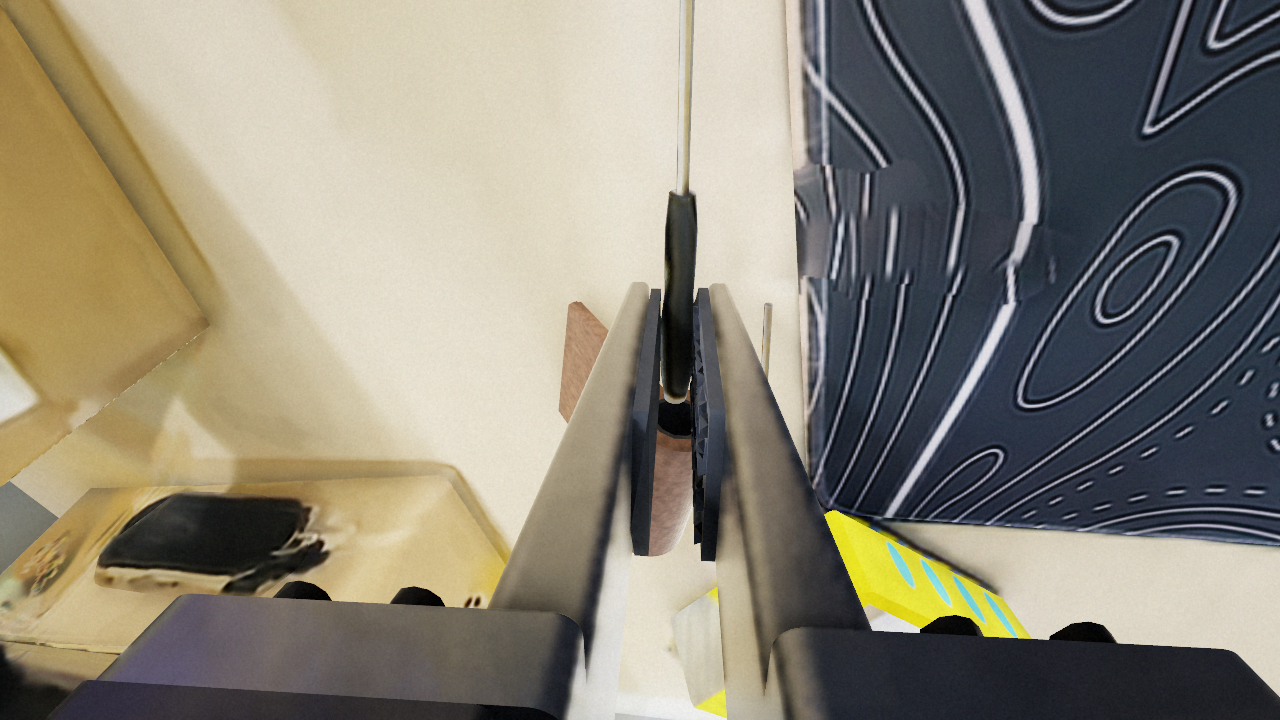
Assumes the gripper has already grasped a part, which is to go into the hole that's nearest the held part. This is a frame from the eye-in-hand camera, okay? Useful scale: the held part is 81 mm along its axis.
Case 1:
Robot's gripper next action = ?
Tilt the part's back end 10.4° right, pivoting on its leading end. Move the part 2.0 mm right. Then push it straight in.
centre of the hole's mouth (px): (678, 417)
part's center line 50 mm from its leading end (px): (682, 173)
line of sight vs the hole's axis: 45.0°
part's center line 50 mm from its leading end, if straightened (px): (734, 184)
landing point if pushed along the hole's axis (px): (669, 415)
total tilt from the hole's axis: 10.4°
